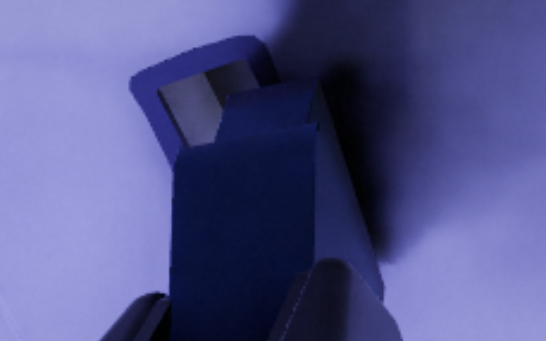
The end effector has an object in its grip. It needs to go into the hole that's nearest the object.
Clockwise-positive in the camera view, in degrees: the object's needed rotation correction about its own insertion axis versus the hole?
-8°
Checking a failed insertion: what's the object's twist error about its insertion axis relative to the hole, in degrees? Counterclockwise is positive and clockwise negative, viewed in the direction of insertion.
-8°
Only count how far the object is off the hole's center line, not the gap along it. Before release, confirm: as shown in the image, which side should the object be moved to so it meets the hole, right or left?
Left
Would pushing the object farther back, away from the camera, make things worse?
No
